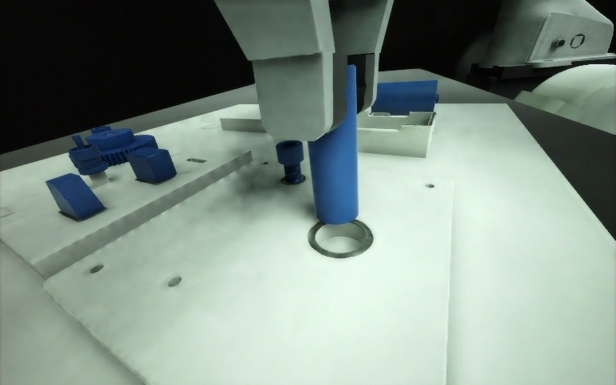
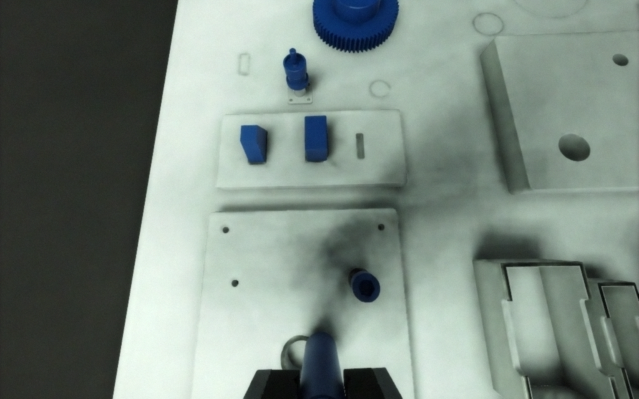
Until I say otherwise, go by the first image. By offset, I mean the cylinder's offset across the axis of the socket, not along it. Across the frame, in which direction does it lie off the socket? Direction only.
left
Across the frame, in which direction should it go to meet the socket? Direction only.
right
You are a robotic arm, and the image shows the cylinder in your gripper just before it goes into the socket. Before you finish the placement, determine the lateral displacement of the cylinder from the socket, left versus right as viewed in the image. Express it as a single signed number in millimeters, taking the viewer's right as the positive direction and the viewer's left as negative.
-0.9 mm
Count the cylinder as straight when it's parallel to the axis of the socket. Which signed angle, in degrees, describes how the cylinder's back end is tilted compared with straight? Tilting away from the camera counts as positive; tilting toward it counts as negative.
+2°
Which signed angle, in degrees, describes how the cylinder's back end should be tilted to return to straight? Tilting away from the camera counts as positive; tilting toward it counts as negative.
-2°
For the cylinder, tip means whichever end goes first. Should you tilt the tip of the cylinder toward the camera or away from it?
away
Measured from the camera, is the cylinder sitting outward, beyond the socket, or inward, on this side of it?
Outward
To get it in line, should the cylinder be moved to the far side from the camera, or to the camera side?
To the camera side, 11.1 mm.
